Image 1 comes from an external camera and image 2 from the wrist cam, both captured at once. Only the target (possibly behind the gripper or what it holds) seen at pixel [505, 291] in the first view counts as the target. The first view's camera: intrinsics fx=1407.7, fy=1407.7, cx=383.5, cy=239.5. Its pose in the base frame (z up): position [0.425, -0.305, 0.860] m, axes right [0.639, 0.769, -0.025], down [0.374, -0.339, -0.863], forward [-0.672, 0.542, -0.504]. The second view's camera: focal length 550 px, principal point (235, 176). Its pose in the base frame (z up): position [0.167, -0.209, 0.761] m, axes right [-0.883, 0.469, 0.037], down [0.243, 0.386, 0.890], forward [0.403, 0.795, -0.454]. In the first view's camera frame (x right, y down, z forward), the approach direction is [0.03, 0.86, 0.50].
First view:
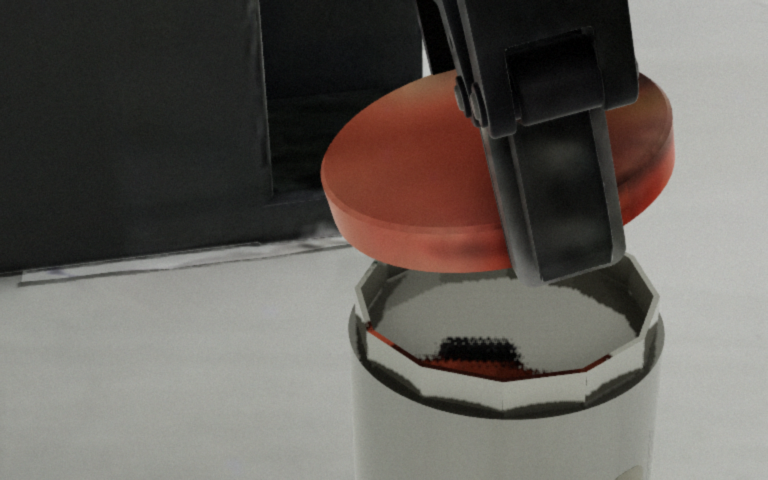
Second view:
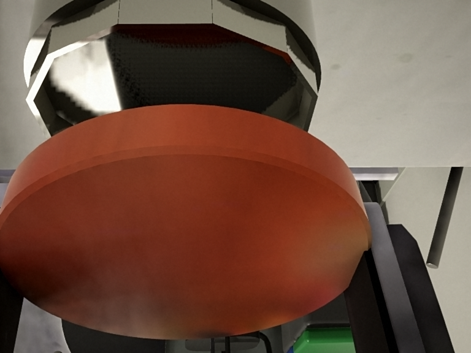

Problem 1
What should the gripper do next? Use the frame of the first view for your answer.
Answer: Swing the held lid's rear end 11° to the right and 2° away from the viewer, pivoting on its leading end. Shift the held lid 1.7 mm to the right and 2.5 mm toward the viewer. Then push it straight on.
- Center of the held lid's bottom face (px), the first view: (500, 174)
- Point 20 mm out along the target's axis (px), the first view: (507, 215)
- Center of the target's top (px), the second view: (176, 119)
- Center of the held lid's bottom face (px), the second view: (187, 228)
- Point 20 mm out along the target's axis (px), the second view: (175, 193)
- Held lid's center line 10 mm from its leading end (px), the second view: (187, 268)
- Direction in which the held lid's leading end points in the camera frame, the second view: [-0.05, -0.79, 0.62]
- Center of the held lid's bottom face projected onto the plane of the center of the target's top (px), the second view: (187, 117)
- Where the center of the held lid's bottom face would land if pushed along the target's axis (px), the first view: (498, 285)

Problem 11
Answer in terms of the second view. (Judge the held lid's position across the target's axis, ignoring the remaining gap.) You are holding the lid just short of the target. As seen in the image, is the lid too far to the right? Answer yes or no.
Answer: Yes
